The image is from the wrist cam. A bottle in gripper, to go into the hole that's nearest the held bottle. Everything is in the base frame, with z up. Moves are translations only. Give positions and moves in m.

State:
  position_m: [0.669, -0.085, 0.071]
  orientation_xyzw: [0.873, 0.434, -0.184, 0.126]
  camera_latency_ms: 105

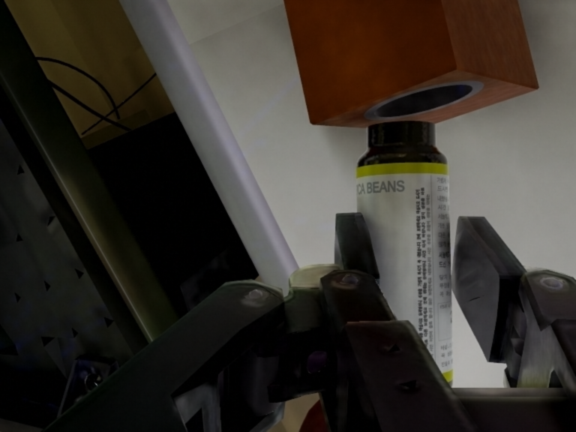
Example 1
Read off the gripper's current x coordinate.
0.669
